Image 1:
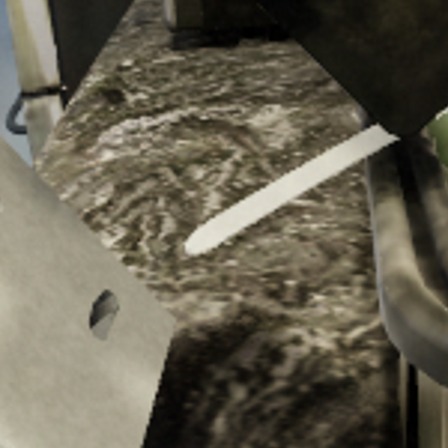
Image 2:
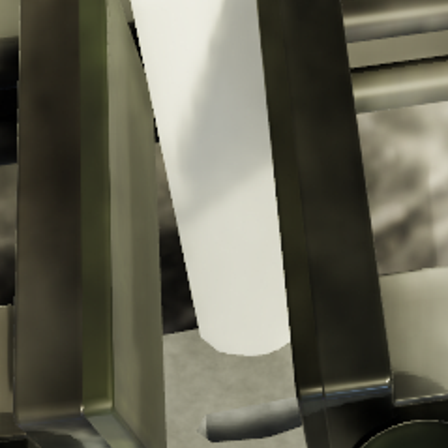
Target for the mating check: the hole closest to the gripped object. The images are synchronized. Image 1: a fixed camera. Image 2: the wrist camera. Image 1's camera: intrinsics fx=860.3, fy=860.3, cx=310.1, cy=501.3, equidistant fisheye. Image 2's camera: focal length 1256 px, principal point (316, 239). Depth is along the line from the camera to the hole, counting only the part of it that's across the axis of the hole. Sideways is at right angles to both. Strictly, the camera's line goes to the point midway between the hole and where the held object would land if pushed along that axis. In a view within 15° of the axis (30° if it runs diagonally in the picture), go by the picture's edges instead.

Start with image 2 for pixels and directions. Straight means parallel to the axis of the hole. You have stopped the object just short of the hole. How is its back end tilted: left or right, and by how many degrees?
Left, 9°

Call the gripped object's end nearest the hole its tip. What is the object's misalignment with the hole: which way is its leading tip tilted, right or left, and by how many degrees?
Right, 9 degrees

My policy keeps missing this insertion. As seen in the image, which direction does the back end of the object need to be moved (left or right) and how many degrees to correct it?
Right, 9 degrees

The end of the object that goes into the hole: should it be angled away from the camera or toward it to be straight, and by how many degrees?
Away from the camera, 5°

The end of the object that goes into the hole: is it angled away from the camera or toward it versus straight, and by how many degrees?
Toward the camera, 5°
